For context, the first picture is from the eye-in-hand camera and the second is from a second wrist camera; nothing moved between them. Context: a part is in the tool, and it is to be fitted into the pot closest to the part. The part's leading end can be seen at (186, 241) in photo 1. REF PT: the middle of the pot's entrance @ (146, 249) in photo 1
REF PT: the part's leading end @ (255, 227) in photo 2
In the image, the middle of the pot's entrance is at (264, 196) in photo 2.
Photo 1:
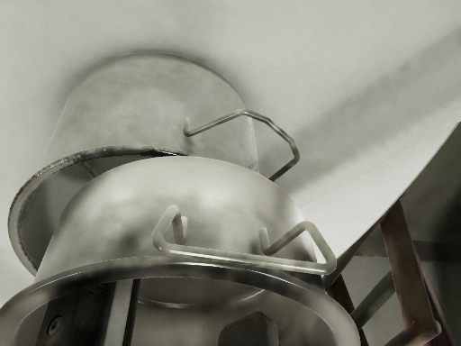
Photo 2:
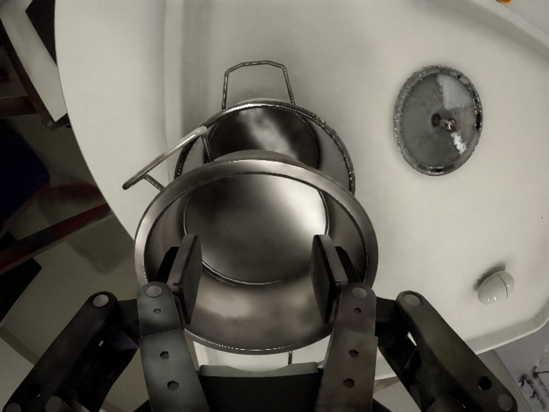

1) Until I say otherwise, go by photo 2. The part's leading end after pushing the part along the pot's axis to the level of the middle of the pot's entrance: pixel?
(255, 224)

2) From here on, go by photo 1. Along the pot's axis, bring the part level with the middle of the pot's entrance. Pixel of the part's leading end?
(186, 235)

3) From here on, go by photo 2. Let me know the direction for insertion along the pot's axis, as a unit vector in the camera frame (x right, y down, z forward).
[-0.06, -0.44, 0.90]

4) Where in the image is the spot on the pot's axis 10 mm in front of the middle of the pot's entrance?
(265, 204)

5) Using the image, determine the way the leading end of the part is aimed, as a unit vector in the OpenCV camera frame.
[-0.05, -0.43, 0.90]

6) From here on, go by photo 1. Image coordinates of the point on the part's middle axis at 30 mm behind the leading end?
(181, 319)

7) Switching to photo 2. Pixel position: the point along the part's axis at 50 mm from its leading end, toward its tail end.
(255, 291)

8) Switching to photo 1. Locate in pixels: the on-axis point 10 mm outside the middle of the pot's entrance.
(143, 272)

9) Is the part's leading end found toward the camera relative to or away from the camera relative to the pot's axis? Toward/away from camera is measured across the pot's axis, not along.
Toward

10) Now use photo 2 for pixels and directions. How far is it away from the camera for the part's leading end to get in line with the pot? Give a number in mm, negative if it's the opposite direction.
-16
